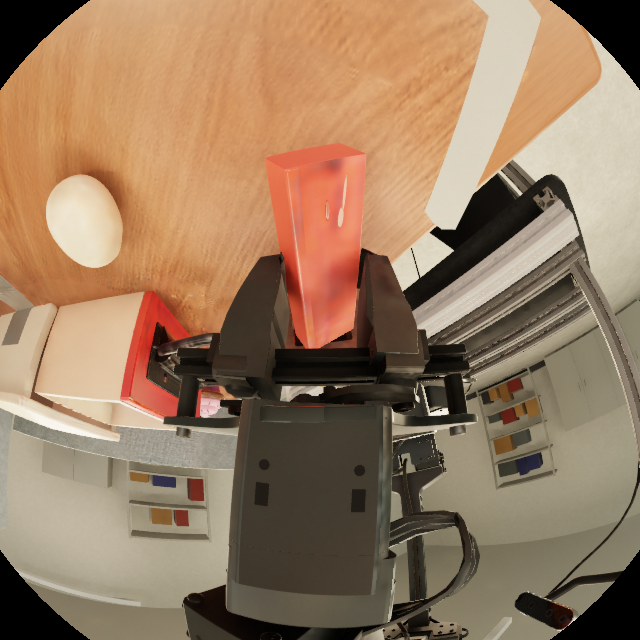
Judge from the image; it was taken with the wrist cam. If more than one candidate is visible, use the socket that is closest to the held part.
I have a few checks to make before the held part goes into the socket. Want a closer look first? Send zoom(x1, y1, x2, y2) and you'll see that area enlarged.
zoom(210, 130, 500, 420)
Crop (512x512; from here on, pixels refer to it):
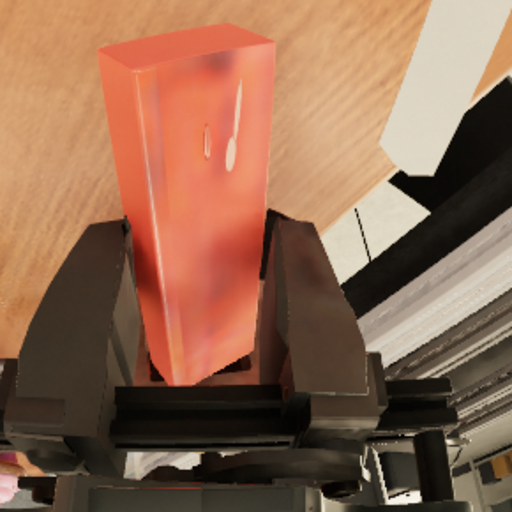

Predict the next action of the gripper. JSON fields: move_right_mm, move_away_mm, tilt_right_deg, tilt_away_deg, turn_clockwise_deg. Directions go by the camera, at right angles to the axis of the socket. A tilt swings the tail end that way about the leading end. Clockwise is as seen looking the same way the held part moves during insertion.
{"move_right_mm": -1.6, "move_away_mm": 2.7, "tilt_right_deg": 0, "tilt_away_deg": -7, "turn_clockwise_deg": 25}

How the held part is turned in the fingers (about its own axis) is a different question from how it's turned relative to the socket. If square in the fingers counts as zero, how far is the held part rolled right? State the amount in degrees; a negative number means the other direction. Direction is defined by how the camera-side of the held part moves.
32

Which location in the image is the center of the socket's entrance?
[197, 350]

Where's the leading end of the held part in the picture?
[202, 356]

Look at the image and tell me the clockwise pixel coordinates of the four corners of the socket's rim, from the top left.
[144, 332], [241, 321], [252, 369], [149, 382]

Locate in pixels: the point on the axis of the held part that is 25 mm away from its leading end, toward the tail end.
[203, 301]

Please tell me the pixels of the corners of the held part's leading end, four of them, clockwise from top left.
[150, 360], [226, 321], [254, 352], [175, 396]

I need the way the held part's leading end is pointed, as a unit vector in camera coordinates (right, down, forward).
[0.01, 0.61, 0.80]

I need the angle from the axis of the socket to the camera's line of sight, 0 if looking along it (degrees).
29

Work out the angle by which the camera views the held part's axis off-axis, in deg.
35

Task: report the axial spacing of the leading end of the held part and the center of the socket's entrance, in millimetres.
1.4

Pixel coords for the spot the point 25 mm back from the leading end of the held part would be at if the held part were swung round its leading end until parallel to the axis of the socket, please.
[203, 310]

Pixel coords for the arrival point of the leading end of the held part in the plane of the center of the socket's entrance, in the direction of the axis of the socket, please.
[202, 358]
